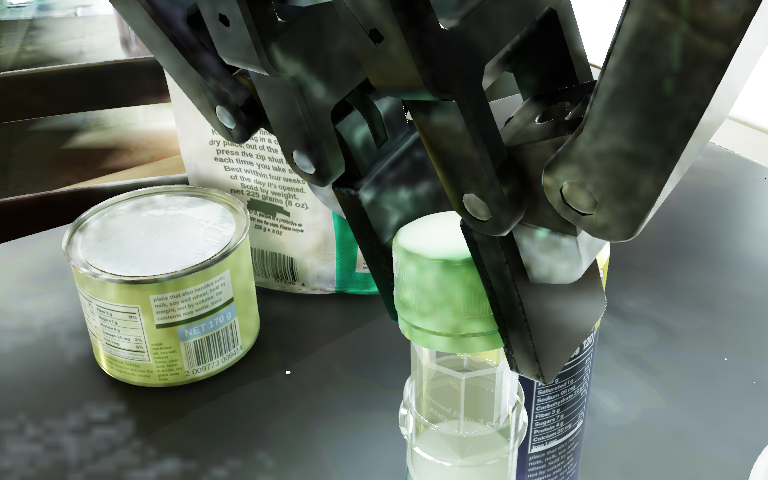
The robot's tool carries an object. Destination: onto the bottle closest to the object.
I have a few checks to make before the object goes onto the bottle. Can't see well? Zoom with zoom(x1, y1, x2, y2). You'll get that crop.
zoom(370, 220, 600, 450)
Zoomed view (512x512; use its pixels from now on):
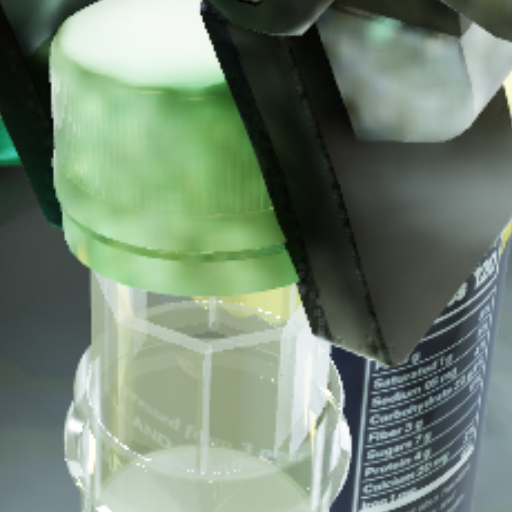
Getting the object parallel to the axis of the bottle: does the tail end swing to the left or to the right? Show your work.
Lower end at x=211, y=222
10 mm back along its center line: x=207, y=115
If it were straight, that would be at x=215, y=124
The difference has a component of 7.9 px to the left
At about 12.26 px/mm, that's 7.9 / 12.26 = 0.6 mm
Its tail end leans asin(0.6 / 10) = 3° that way, so its lower end points to the right
Answer: Right
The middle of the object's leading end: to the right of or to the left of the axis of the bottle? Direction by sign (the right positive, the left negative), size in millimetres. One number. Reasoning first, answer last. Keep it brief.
Lower end at x=211, y=222, bottle at x=211, y=273
Gap along the axis ≈ 5.2 mm
Pushed straight on, it lands at x=210, y=271
Its miss has a component of 1.8 px to the left
Scale that way ≈ 11.72 px/mm
Offset = 1.8 / 11.72 = 0.2 mm
Answer: -0.2
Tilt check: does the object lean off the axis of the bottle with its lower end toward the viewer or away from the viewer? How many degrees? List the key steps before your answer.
If it were straight, the object would be seen about 53° from end-on
It's seen about 62° from end-on
Its tail end leans 62 - 53 = 9° away from the viewer, so its lower end points toward the viewer
Answer: 9° toward
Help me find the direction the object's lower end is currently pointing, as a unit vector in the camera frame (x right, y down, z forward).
[0.07, 0.92, 0.38]
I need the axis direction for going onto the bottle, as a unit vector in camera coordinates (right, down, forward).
[0.02, 0.85, 0.53]
